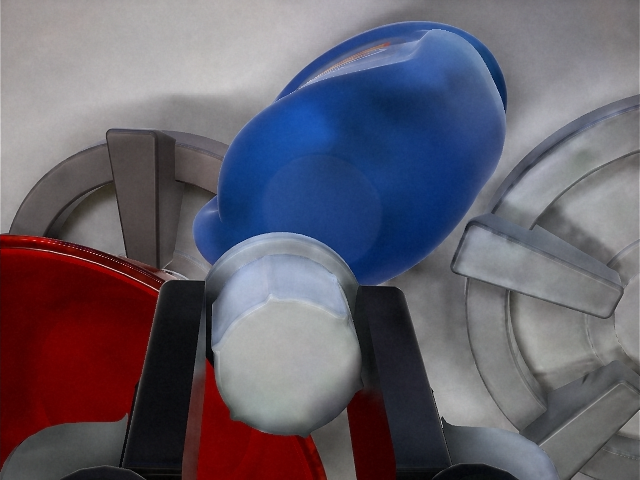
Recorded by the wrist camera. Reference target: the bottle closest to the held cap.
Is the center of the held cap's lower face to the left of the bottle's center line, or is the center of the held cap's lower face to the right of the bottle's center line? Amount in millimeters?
0.5 mm left

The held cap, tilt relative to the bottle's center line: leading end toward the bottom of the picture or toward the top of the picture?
Down

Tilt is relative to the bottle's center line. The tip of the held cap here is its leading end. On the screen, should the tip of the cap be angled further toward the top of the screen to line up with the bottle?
Yes

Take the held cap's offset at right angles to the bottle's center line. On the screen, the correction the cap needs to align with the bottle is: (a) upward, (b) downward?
(a) upward

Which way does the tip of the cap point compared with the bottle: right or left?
Left

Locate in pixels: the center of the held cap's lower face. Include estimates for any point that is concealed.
[280, 311]

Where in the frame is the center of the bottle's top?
[318, 214]

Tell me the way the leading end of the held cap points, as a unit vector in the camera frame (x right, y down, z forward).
[-0.10, -0.22, 0.97]

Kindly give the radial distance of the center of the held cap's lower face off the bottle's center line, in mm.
8.2
